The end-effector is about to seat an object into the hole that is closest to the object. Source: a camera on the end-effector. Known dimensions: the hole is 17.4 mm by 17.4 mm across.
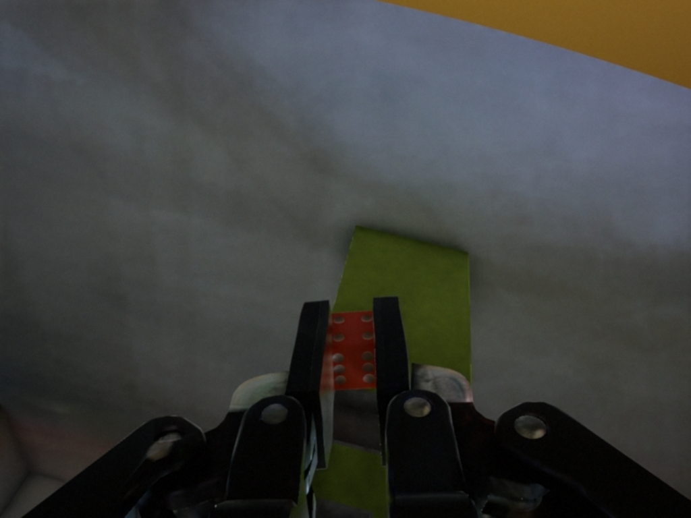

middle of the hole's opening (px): (360, 417)
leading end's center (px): (355, 370)
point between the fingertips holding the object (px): (353, 329)
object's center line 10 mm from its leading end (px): (352, 341)
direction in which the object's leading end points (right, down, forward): [0.07, 0.86, 0.50]
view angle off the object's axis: 48°
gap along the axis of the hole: 15.2 mm
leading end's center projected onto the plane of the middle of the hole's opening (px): (345, 403)
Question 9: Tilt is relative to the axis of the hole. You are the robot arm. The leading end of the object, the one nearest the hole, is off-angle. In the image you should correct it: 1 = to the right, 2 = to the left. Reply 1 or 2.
2
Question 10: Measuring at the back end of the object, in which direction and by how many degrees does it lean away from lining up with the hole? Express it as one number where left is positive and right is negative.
+16°
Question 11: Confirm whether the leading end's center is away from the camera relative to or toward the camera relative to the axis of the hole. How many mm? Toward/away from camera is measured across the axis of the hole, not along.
2.9 mm away
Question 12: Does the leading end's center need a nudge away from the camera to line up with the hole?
no
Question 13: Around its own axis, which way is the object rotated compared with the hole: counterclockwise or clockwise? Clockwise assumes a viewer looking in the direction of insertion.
counterclockwise
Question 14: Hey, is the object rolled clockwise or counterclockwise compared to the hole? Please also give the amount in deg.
9° counterclockwise
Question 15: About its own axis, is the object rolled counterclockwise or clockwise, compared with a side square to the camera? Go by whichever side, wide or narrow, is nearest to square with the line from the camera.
clockwise
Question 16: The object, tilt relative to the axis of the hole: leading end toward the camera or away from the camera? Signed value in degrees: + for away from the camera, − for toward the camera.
-6
